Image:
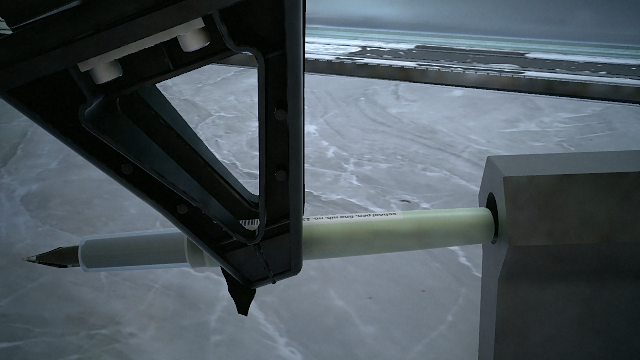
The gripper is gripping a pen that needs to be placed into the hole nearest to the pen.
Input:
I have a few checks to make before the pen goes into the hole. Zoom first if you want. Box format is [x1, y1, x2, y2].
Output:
[380, 130, 570, 320]
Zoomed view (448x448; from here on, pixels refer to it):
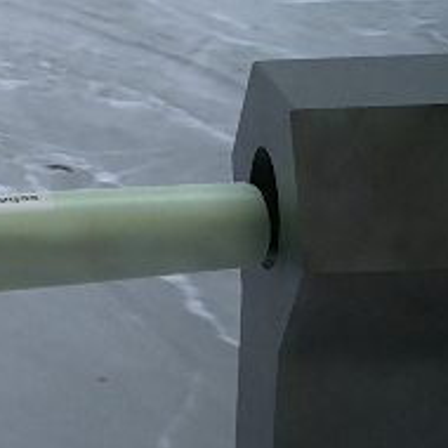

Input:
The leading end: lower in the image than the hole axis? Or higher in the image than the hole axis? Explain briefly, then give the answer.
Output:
Leading end at (262, 223), hole at (263, 208)
Gap along the axis ≈ 0.5 mm
Pushed straight in, it lands at (267, 223)
Its miss has a component of 15.1 px toward the bottom of the picture
Scale that way ≈ 8.71 px/mm
Offset = 15.1 / 8.71 = 1.7 mm
=> lower

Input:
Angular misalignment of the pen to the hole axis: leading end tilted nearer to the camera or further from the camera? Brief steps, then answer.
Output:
If it were straight, the pen would be seen about 77° from end-on
It's seen about 74° from end-on
Its tail end leans 77 - 74 = 3° nearer to the camera, so its leading end points further from the camera
=> further

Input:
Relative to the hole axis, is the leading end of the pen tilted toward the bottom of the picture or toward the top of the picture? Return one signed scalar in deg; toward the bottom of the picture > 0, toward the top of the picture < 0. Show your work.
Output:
Leading end at (262, 223)
20 mm back along its center line: (89, 236)
If it were straight, that would be at (87, 229)
The difference has a component of 6.3 px toward the bottom of the picture
At about 8.74 px/mm, that's 6.3 / 8.74 = 0.7 mm
Its tail end leans asin(0.7 / 20) = 2° that way, so its leading end points toward the top of the picture
=> -2

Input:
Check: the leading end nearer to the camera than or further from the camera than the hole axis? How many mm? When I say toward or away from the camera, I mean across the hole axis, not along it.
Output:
nearer, 1.2 mm
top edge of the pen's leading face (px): (258, 182)
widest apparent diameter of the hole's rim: 124 px
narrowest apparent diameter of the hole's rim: 30 px
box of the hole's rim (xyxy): [249, 146, 279, 270]
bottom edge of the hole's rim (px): (267, 270)
